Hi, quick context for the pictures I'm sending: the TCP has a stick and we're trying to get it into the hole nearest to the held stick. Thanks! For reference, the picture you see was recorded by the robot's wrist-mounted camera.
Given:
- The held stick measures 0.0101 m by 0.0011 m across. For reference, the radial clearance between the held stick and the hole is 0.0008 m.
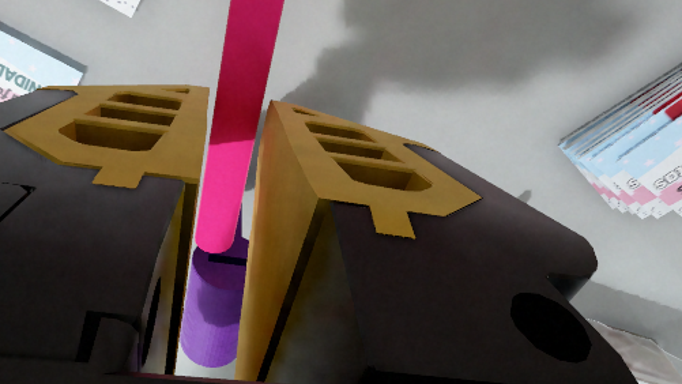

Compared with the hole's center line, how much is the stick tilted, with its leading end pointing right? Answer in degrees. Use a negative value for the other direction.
0
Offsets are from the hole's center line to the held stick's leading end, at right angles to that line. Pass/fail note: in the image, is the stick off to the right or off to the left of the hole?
Off to the left
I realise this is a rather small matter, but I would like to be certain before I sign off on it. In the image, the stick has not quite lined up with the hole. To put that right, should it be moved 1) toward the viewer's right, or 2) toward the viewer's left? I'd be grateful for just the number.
1
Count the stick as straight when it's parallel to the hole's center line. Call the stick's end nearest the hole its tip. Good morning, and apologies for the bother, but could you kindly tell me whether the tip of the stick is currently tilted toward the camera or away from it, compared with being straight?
Toward
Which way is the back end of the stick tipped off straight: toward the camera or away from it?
The back end is tipped away from the camera.
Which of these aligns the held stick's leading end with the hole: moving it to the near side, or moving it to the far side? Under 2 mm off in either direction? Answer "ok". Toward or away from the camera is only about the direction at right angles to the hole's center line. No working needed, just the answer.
Far side
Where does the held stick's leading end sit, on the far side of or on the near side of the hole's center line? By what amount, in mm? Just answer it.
Near side, 4.4 mm
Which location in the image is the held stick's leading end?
(211, 251)
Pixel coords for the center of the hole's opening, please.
(229, 260)
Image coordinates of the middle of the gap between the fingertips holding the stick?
(234, 124)
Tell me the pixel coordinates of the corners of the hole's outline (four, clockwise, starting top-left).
(209, 253), (249, 259), (249, 266), (208, 261)
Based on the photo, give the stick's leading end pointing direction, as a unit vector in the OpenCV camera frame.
[-0.18, 0.82, 0.54]
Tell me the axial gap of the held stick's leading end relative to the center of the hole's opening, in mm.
6.9 mm
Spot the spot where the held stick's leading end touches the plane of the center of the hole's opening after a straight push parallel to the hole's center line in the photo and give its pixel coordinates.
(208, 268)
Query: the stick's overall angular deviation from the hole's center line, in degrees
2 degrees
